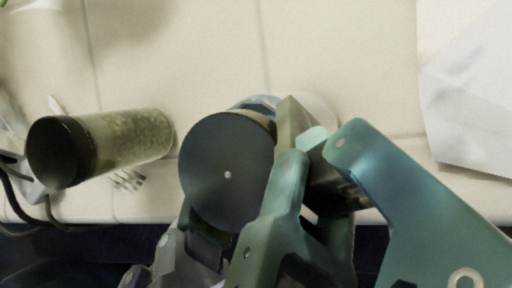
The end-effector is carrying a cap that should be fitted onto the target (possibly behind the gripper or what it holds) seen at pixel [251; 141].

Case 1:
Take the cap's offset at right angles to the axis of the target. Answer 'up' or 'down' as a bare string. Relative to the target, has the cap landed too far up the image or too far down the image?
down

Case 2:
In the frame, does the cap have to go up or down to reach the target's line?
It has to go up in the frame.

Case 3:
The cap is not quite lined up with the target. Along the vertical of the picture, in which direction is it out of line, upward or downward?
Downward

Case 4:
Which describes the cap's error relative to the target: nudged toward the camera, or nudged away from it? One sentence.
It's nudged toward the camera.

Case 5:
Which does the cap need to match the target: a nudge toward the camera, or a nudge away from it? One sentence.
It needs a nudge away from the camera.
